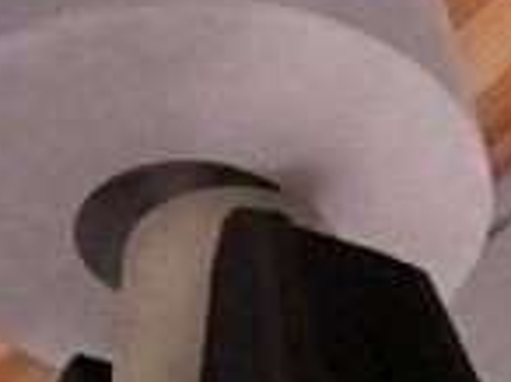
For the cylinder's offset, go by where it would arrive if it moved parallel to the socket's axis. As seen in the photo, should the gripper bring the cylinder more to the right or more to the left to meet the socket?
It should bring it more to the left.

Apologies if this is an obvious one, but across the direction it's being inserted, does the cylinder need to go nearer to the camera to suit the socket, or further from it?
nearer

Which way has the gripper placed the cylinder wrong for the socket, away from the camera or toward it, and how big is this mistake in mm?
Away from the camera, 2.0 mm.
